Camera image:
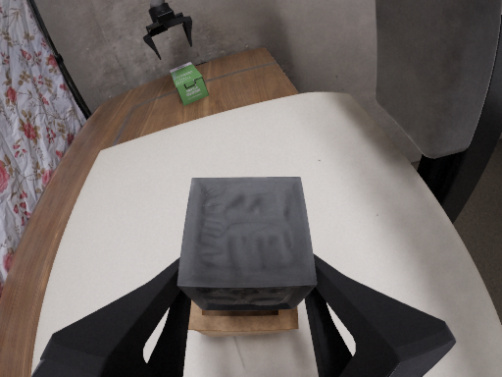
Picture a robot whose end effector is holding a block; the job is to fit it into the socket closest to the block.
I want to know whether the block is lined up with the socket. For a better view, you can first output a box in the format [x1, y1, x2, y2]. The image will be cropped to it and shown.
[140, 210, 300, 370]
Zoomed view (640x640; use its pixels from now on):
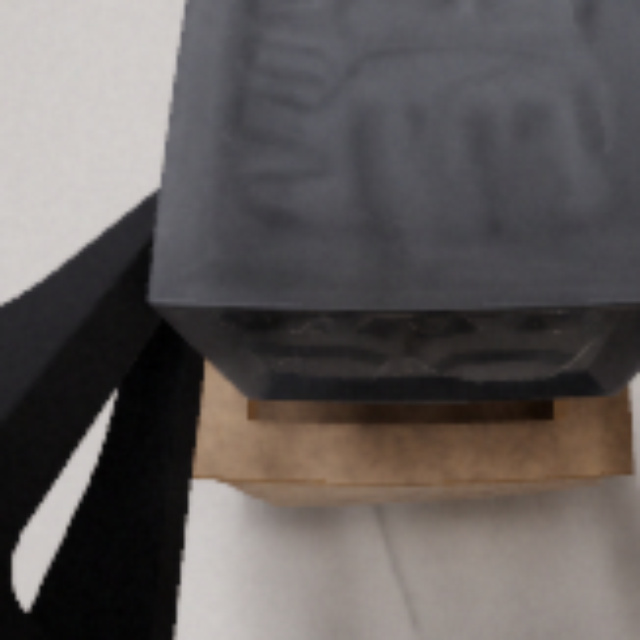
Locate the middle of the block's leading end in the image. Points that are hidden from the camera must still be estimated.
[430, 231]
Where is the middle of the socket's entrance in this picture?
[406, 270]
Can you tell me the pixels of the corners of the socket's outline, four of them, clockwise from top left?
[257, 122], [552, 124], [568, 419], [246, 421]
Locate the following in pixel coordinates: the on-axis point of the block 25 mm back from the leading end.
[428, 167]
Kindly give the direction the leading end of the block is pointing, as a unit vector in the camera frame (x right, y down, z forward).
[0.00, 0.61, 0.79]
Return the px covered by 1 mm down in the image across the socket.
5.2
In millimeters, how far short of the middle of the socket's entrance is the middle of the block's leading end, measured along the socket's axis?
Can't tell exactly when looking along the axis: roughly 25 to 45 mm. A side view would settle it.
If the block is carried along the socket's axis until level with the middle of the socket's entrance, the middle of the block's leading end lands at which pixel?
[420, 269]
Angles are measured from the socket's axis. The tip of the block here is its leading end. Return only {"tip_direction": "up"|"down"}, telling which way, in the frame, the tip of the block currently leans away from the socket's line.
{"tip_direction": "down"}
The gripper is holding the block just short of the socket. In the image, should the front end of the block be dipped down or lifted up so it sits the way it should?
up
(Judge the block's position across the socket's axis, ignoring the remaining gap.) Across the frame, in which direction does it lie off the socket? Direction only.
right
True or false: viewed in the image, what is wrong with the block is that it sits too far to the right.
True
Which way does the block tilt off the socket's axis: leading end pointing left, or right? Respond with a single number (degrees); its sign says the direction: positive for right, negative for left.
4
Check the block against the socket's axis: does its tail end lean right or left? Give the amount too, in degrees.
4 degrees left
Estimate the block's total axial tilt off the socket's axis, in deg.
8
